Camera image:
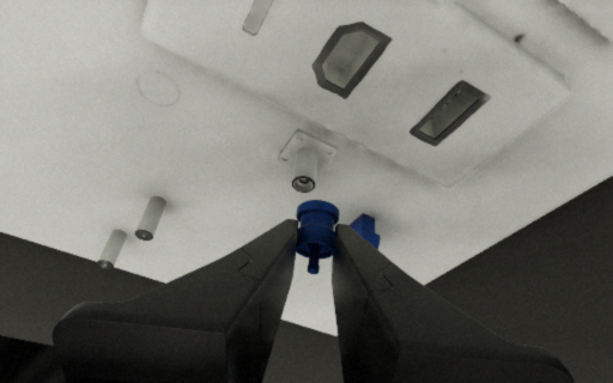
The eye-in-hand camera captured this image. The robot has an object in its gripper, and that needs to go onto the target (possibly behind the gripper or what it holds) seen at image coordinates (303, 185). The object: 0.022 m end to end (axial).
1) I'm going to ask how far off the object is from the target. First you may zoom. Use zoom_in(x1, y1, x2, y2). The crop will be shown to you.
zoom_in(250, 170, 410, 330)
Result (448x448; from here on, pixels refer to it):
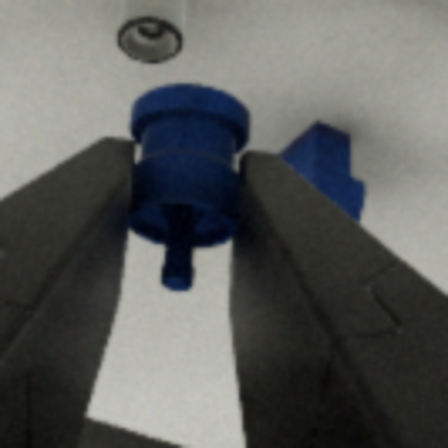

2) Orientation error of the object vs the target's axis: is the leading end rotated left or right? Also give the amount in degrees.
0 deg

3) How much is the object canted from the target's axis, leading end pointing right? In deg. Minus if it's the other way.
0

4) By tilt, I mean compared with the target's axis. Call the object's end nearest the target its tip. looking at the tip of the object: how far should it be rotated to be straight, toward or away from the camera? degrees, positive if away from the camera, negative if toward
+10°
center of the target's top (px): (149, 42)
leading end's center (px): (191, 112)
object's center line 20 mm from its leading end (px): (177, 267)
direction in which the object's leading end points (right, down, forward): [0.09, -0.85, 0.52]
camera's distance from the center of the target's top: 14.6 cm
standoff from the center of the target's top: 10.1 mm
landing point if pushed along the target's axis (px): (196, 50)
